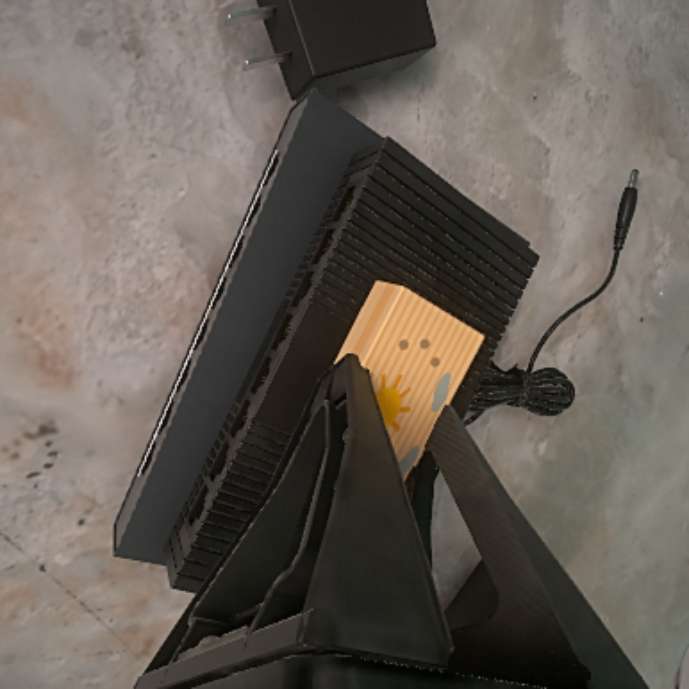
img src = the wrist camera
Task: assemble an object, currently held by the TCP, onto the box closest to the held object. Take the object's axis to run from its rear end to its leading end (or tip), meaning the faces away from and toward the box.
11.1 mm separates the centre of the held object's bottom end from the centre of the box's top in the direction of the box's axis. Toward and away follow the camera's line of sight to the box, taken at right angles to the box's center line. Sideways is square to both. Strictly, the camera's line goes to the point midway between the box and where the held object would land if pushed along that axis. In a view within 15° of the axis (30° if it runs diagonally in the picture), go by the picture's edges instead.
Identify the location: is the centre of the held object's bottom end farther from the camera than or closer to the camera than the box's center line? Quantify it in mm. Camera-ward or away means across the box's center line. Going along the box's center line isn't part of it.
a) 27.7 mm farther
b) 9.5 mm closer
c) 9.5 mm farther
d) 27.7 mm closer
b
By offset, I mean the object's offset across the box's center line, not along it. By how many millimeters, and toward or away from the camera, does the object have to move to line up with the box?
9.5 mm away from the camera.
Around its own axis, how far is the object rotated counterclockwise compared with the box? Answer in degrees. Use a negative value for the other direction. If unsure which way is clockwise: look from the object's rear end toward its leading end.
+1
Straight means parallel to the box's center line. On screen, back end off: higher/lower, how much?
Lower, 5°
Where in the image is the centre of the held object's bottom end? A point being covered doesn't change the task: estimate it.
(368, 396)
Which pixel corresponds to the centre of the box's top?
(376, 404)
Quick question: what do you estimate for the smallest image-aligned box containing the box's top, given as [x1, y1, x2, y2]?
[168, 133, 542, 632]
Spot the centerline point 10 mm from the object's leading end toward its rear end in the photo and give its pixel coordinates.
(382, 406)
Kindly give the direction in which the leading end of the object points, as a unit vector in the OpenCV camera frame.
[-0.40, -0.27, 0.88]
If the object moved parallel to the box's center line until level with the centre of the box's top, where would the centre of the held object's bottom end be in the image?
(353, 389)
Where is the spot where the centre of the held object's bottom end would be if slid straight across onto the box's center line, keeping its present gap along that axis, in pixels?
(392, 412)
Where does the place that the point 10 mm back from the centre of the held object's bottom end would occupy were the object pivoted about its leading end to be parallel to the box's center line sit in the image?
(384, 403)
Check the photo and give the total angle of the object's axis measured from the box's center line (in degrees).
5
